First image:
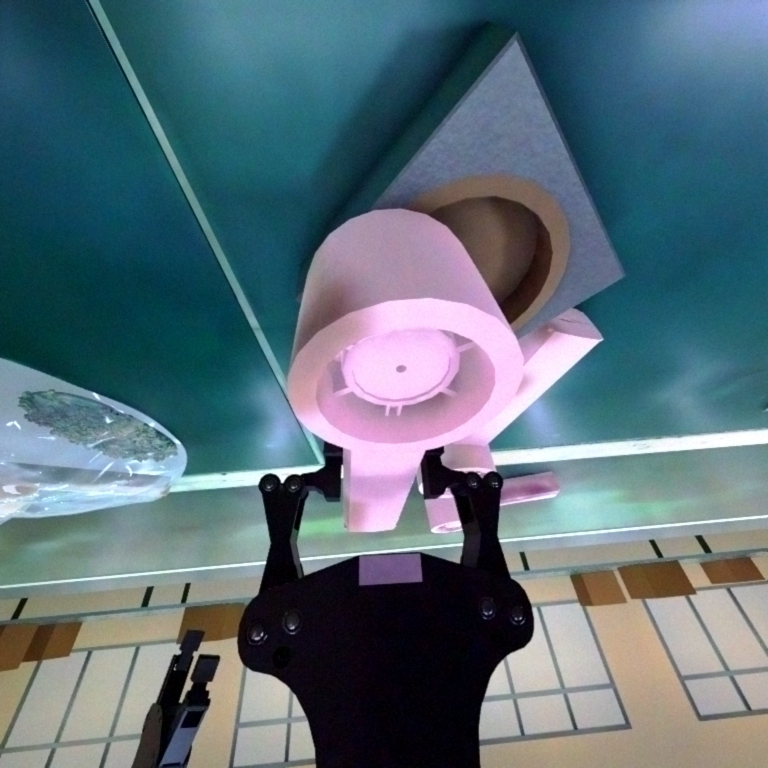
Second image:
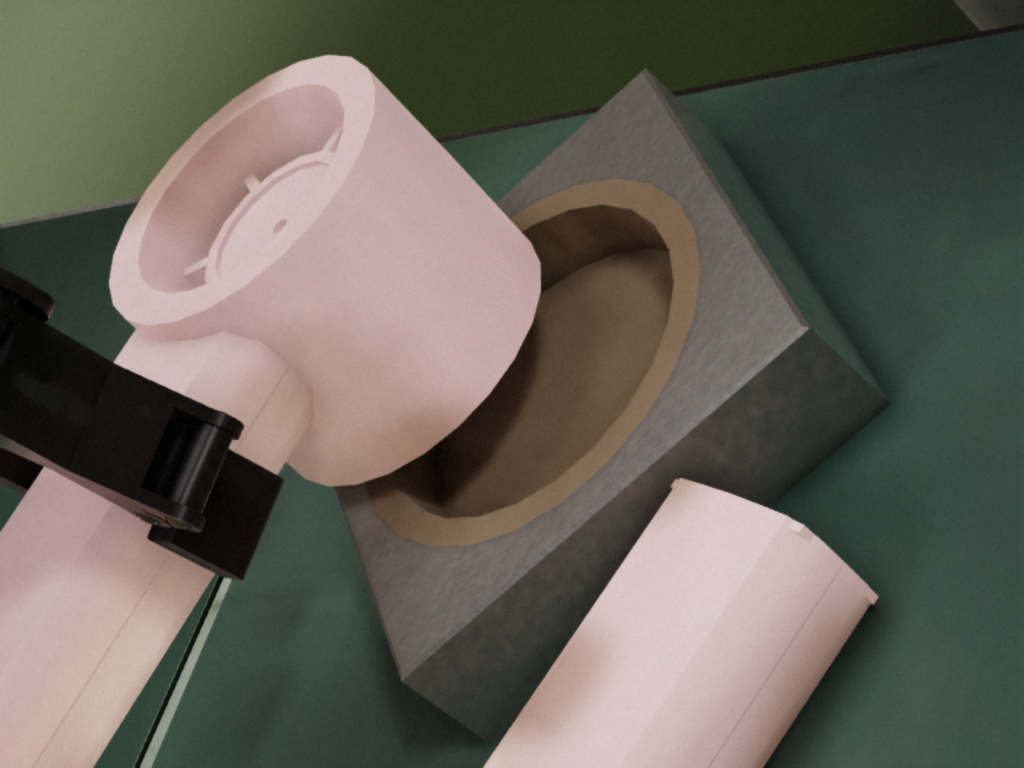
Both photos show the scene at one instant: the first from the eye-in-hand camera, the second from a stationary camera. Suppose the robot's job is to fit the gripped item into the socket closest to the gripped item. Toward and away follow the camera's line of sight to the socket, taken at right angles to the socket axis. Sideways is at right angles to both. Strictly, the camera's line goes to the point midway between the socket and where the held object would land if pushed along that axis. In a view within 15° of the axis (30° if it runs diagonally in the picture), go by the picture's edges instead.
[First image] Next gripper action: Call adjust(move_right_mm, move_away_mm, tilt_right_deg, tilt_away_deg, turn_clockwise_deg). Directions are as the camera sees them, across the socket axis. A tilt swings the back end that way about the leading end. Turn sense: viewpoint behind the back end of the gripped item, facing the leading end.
adjust(26.3, 9.2, -1, 5, 0)
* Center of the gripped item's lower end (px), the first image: (389, 297)
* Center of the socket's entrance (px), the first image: (461, 289)
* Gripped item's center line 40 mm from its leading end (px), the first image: (402, 376)
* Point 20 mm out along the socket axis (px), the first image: (474, 325)
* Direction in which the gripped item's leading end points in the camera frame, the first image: [-0.08, -0.75, 0.66]
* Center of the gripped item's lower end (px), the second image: (410, 353)
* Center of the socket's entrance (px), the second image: (525, 358)
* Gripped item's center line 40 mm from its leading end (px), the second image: (269, 215)
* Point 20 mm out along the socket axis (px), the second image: (452, 296)
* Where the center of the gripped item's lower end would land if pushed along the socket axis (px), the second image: (422, 363)
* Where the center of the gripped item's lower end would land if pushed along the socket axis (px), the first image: (388, 291)
